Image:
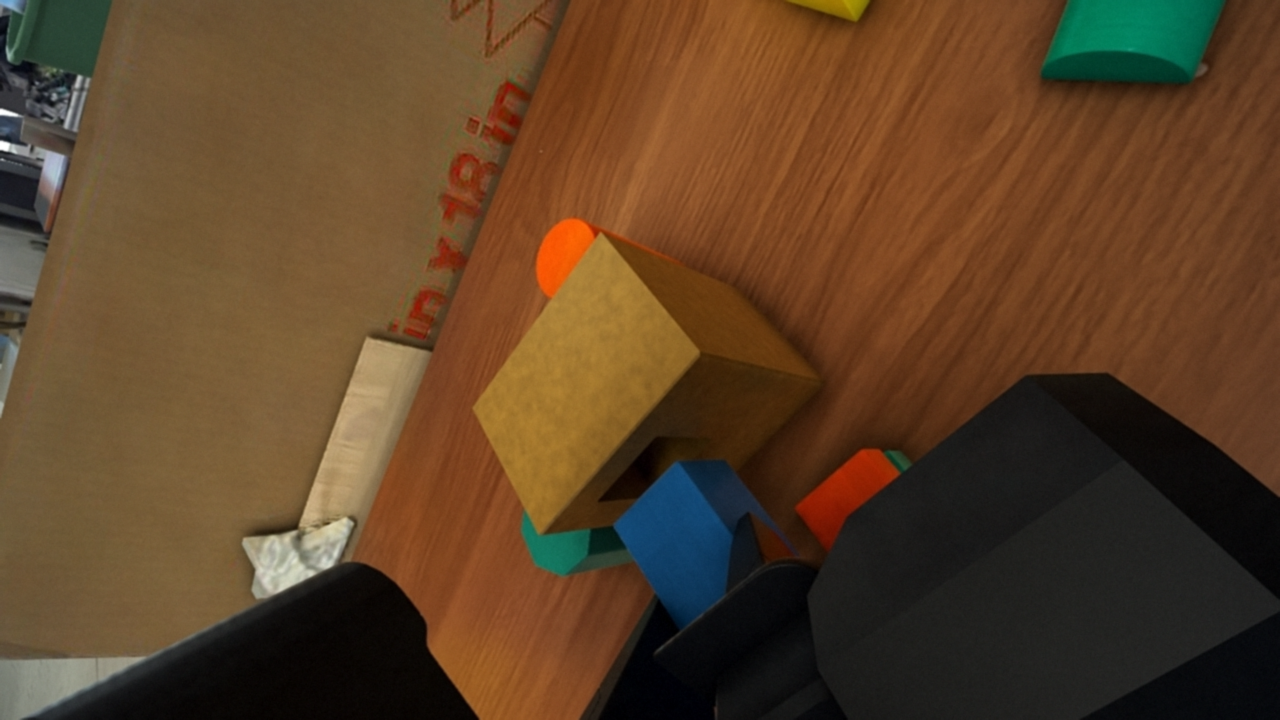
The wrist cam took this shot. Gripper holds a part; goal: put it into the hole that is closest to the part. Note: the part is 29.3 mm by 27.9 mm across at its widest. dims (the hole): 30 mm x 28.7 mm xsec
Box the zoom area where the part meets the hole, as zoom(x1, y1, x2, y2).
zoom(540, 390, 770, 620)
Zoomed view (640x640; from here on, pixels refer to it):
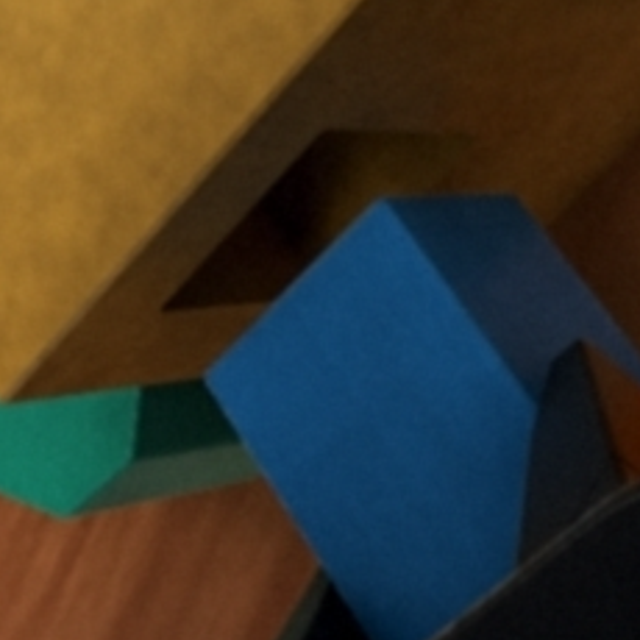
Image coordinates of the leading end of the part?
(362, 278)
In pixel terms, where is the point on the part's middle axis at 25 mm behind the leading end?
(506, 481)
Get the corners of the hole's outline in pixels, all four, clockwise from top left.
(323, 128), (482, 134), (327, 296), (157, 312)
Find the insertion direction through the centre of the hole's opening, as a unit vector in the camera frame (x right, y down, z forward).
[-0.52, -0.69, 0.51]
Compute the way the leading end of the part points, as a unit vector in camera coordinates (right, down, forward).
[-0.54, -0.70, 0.46]
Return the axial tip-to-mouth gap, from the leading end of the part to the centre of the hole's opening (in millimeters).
8.6 mm
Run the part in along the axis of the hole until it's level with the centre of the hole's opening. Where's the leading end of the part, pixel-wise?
(319, 215)
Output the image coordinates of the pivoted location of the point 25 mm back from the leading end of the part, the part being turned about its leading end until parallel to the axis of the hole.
(500, 482)
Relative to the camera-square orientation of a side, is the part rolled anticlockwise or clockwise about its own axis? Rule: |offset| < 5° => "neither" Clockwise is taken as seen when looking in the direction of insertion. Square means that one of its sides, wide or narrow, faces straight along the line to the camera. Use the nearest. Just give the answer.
Anticlockwise
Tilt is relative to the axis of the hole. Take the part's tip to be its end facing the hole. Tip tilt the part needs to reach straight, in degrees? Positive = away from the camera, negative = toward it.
+2.9°
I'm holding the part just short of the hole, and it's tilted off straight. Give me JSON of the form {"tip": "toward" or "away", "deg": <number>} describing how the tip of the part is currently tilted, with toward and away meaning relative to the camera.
{"tip": "toward", "deg": 2.9}
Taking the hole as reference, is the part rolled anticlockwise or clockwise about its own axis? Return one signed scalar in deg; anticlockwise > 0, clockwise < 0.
-3.1
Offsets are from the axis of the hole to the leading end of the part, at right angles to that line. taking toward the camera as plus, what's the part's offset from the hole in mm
+2.2 mm
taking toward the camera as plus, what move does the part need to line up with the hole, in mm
-2.2 mm
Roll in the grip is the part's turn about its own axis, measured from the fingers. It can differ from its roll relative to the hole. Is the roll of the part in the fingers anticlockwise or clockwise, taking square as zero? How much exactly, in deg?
Clockwise, 1.4°
